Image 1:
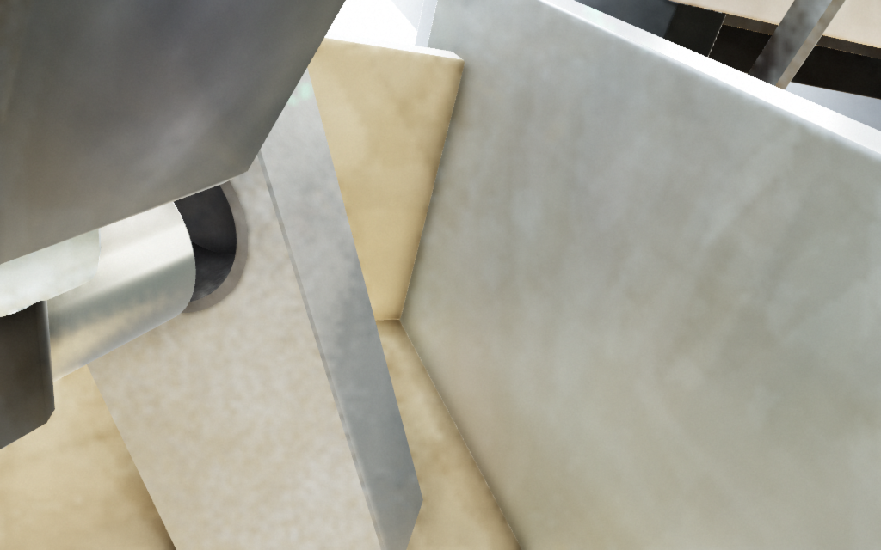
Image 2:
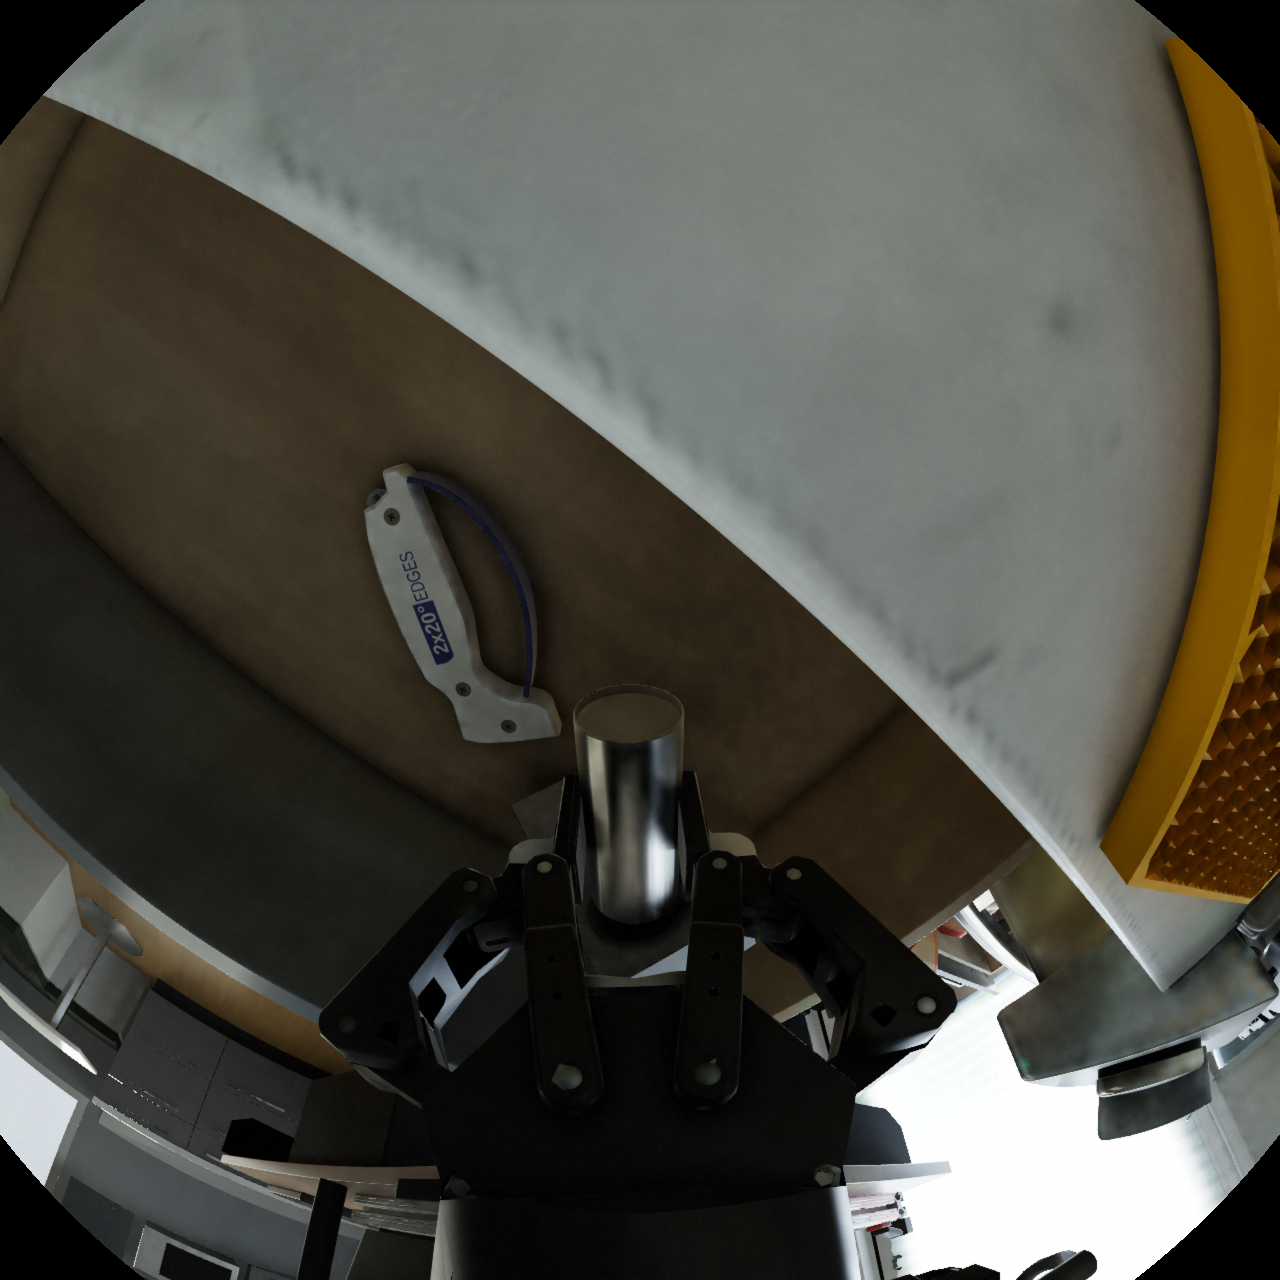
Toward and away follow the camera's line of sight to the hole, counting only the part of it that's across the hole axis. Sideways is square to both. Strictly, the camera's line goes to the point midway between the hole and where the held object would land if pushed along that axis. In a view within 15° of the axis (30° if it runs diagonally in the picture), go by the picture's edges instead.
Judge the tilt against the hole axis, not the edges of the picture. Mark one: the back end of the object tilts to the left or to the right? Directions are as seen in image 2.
right

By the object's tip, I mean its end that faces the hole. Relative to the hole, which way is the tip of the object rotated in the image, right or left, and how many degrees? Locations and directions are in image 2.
Left, 14 degrees

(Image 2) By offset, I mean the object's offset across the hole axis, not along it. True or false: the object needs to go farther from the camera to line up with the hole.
False

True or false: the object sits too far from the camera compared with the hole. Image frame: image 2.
True

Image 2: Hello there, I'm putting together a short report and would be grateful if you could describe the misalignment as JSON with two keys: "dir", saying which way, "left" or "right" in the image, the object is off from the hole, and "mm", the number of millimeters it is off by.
{"dir": "right", "mm": 0.9}

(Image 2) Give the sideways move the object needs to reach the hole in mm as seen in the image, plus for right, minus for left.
-0.9 mm
